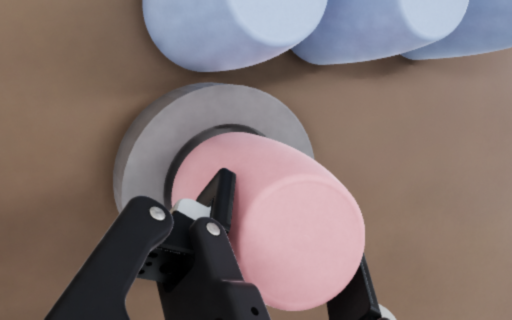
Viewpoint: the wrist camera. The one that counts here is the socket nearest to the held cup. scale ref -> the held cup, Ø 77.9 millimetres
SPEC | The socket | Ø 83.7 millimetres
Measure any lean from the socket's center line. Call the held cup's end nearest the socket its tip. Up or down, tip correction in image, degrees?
Up 7°

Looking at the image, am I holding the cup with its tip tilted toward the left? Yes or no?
No
